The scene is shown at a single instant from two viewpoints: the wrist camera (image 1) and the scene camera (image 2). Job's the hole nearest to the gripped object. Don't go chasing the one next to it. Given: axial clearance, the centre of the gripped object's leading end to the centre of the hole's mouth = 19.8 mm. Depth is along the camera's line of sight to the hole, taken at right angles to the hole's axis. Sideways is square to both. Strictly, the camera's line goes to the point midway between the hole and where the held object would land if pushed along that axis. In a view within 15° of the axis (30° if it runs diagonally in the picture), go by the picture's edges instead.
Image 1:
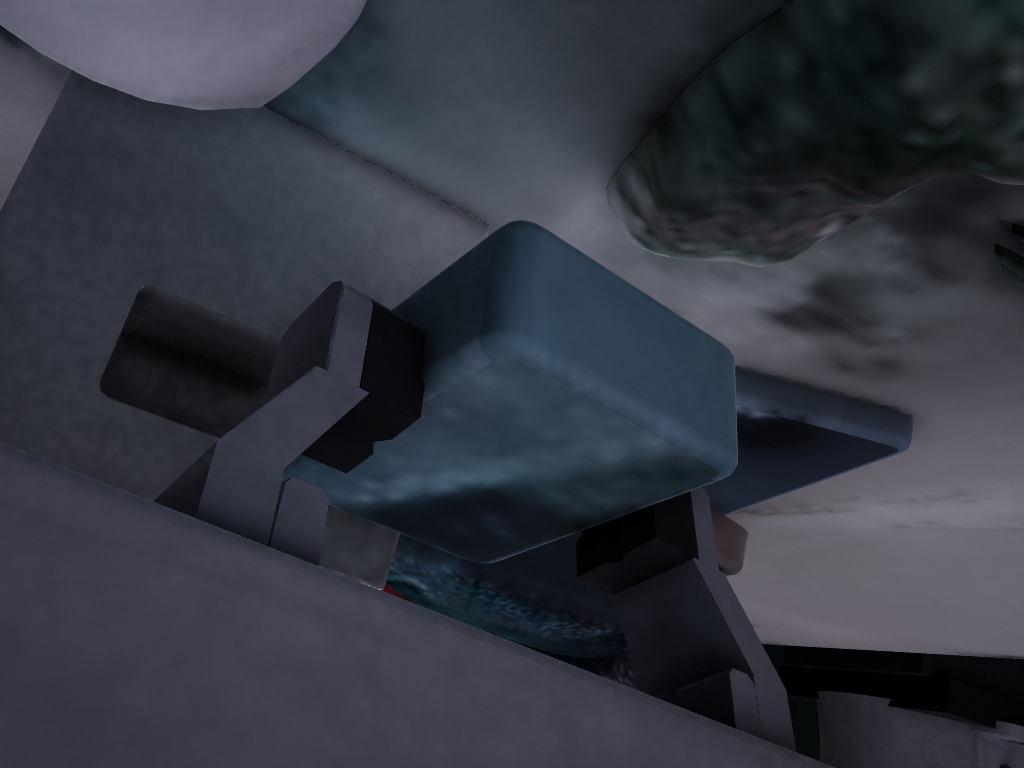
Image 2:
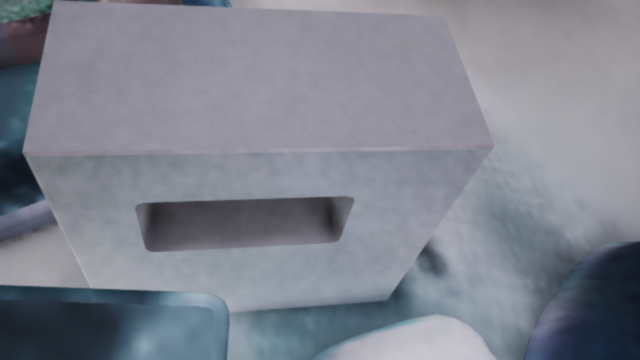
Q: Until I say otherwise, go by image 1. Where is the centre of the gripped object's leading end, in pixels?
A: (392, 477)
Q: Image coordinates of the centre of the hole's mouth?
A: (243, 384)
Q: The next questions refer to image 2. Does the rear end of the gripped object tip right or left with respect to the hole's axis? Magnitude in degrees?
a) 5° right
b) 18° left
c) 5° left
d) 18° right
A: c
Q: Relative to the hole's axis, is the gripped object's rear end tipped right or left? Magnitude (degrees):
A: Left, 5°
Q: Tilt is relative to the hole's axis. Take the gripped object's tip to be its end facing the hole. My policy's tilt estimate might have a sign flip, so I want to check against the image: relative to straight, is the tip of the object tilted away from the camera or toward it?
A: The tip is tilted toward the camera.
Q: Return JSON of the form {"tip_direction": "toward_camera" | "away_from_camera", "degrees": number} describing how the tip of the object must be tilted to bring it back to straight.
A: {"tip_direction": "away_from_camera", "degrees": 15}
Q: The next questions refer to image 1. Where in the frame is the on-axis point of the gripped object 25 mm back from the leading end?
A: (473, 432)
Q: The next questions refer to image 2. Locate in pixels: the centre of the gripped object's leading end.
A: (106, 295)
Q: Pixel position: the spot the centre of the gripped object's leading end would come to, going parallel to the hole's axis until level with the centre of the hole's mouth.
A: (113, 203)
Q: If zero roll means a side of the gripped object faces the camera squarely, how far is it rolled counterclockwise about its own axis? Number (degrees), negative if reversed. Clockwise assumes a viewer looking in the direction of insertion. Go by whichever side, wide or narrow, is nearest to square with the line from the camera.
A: 11
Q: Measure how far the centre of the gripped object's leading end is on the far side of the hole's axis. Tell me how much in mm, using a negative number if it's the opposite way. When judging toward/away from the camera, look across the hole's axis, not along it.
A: -10
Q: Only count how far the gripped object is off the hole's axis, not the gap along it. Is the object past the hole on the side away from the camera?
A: No
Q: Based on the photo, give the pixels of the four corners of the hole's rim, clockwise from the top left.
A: (133, 203), (357, 195), (338, 242), (145, 252)
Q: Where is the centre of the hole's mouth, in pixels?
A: (247, 225)
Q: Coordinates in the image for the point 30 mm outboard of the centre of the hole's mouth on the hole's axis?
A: (256, 355)
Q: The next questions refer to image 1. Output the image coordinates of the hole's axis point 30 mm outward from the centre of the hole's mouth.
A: (288, 350)
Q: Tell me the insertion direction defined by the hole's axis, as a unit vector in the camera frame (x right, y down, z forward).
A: [-0.50, 0.19, 0.85]
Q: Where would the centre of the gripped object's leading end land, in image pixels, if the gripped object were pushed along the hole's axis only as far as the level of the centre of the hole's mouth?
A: (354, 487)
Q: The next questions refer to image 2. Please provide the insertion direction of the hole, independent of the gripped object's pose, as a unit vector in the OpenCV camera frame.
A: [-0.13, -0.83, 0.54]
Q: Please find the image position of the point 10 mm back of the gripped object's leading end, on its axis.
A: (97, 352)
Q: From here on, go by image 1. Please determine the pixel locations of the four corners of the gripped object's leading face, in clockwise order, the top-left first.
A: (300, 381), (492, 470), (479, 568), (271, 485)
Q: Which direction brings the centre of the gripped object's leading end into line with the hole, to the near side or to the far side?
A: Near side
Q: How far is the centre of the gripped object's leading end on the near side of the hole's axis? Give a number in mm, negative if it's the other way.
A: -11
